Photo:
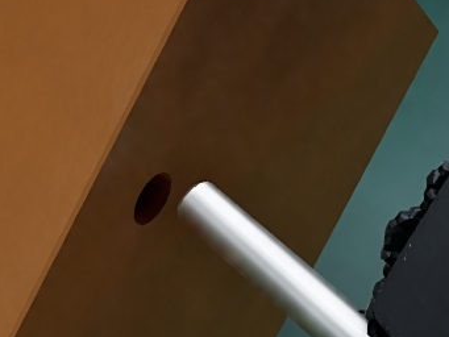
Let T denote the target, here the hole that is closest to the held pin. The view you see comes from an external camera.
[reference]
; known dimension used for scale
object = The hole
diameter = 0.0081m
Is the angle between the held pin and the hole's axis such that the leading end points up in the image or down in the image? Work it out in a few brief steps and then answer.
Leading end at (191,198)
20 mm back along its center line: (309,300)
If it were straight, that would be at (327,274)
The difference has a component of 31.9 px down in the image
At about 8.51 px/mm, that's 31.9 / 8.51 = 3.7 mm
Its tail end leans asin(3.7 / 20) = 11° that way, so its leading end points up in the image
So: Up
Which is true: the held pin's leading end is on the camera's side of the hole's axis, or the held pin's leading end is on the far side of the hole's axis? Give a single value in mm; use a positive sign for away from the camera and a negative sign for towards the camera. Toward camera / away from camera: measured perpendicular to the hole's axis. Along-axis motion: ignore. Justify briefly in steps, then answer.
Leading end at (191,198), hole at (152,199)
Gap along the axis ≈ 6.8 mm
Pushed straight in, it lands at (150,174)
Its miss has a component of 13.8 px towards the camera
Scale that way ≈ 3.46 px/mm
Offset = 13.8 / 3.46 = 4.0 mm
So: -4.0
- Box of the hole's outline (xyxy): [133, 172, 171, 225]
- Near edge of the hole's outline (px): (140,192)
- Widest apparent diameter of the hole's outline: 59 px
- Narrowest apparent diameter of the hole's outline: 27 px
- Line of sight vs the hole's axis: 63°
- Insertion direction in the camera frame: [-0.73, -0.41, 0.55]
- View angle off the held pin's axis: 65°
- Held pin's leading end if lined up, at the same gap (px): (193,222)
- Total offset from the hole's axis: 4.8 mm
